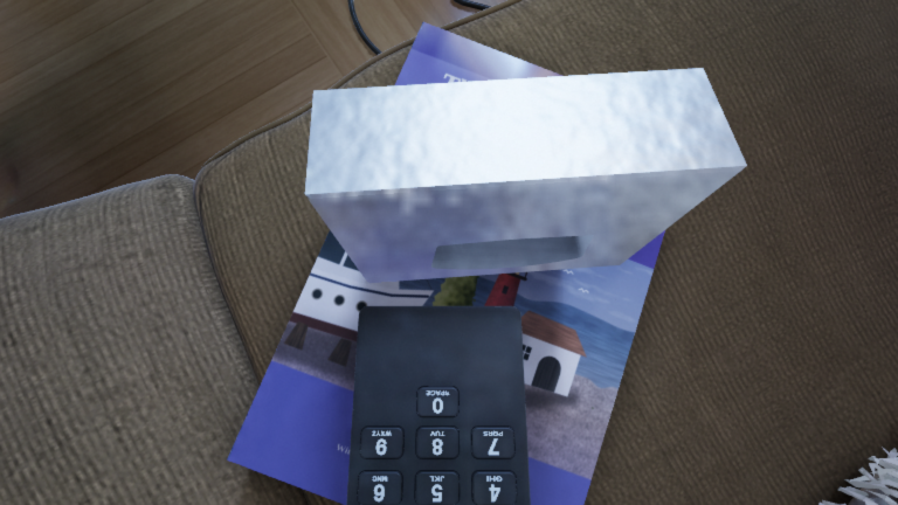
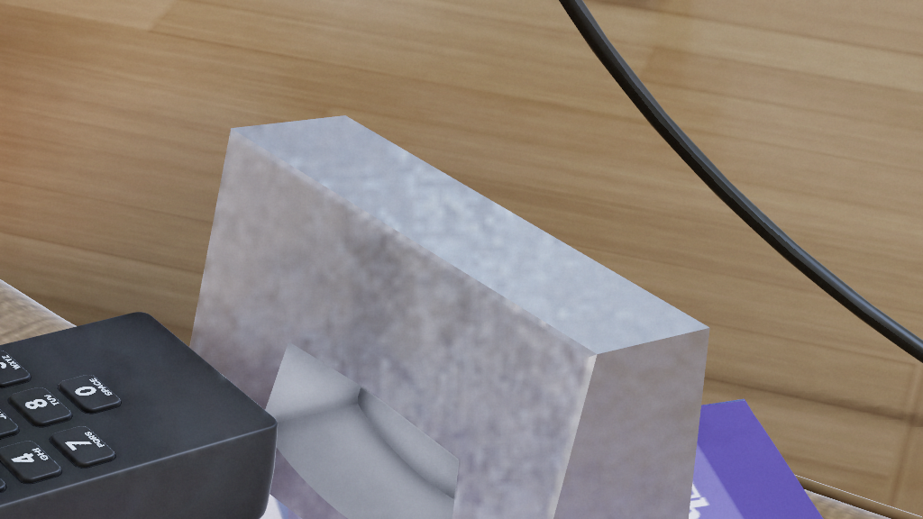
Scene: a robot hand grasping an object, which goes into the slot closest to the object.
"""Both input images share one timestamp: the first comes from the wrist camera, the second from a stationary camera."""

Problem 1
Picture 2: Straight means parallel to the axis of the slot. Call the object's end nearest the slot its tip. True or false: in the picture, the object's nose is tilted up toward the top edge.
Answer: True
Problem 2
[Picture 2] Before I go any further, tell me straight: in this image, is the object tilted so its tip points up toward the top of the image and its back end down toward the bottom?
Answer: Yes
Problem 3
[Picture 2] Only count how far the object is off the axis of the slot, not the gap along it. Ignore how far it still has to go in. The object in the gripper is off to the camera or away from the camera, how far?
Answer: Away from the camera, 18.7 mm.
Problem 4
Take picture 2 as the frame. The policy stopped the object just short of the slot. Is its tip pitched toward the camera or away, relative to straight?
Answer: Its tip is pitched toward the camera.
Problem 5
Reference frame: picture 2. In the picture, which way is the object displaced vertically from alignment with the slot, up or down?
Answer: Up
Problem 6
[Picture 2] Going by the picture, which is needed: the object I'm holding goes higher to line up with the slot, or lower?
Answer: lower
